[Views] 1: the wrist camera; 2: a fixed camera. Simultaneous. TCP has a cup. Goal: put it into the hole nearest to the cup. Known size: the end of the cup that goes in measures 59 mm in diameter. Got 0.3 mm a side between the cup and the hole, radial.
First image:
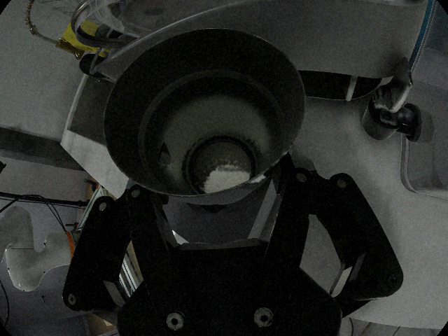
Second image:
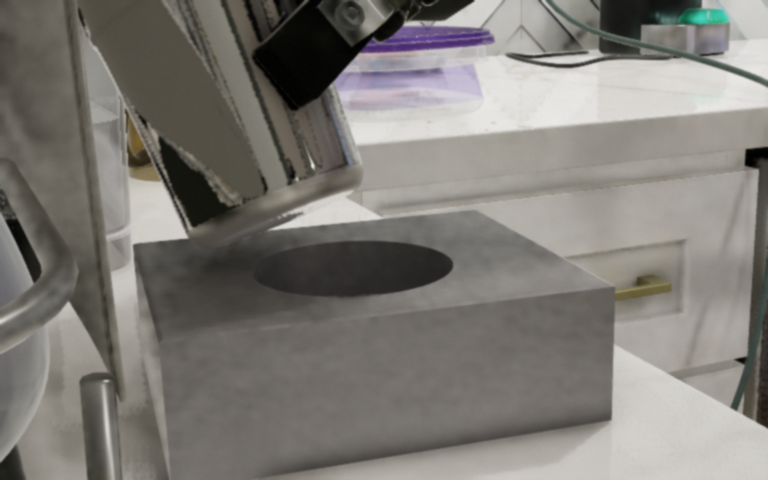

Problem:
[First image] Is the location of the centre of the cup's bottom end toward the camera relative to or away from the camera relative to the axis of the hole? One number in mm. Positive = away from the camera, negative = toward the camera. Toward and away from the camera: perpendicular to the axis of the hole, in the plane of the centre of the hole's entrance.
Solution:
-21
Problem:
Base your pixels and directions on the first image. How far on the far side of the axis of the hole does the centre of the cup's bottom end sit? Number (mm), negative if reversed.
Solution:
-21
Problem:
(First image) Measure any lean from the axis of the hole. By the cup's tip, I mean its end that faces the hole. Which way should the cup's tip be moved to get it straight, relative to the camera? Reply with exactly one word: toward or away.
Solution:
toward
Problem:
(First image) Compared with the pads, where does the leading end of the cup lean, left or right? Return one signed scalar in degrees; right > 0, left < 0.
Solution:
0
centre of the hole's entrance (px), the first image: (205, 181)
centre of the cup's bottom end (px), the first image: (222, 168)
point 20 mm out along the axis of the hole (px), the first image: (191, 179)
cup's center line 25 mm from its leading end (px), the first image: (218, 158)
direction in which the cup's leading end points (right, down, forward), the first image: [0.08, 0.27, 0.96]
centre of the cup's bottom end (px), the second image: (283, 219)
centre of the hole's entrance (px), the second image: (352, 266)
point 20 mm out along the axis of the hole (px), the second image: (350, 200)
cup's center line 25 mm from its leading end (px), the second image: (252, 143)
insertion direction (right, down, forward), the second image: [0.03, 0.97, 0.25]
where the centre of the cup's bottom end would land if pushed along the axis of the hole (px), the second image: (285, 256)
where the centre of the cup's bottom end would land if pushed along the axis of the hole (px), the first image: (229, 170)
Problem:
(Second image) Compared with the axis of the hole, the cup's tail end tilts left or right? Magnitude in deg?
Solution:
19 degrees left
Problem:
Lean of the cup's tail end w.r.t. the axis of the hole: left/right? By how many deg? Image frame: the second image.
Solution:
19 degrees left
